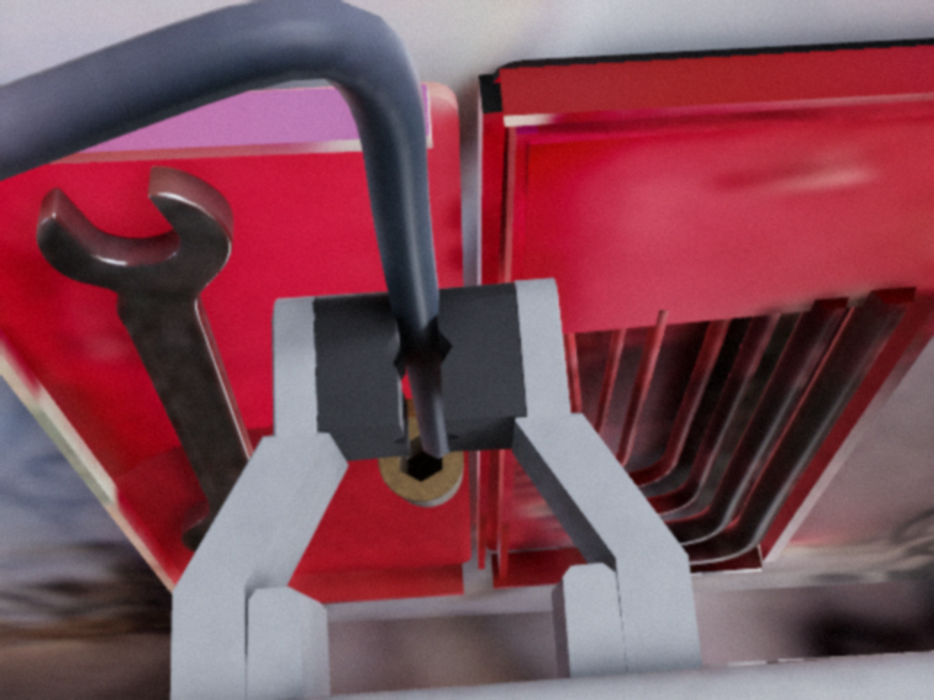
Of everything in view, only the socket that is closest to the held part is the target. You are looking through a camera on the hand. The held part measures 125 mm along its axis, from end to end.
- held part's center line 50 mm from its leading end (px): (421, 347)
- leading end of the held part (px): (438, 441)
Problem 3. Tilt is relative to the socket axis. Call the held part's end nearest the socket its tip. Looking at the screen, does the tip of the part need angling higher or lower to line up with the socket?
Higher
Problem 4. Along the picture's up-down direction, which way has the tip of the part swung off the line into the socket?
Downward
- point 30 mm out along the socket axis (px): (414, 446)
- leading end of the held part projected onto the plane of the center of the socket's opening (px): (440, 453)
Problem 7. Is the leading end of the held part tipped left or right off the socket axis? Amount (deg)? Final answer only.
right, 1°
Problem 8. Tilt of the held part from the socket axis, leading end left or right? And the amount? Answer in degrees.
right, 1°
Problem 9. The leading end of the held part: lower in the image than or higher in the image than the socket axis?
higher
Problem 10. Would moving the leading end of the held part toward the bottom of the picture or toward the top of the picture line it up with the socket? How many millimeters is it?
down, 1.0 mm
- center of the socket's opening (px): (420, 458)
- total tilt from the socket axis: 10°
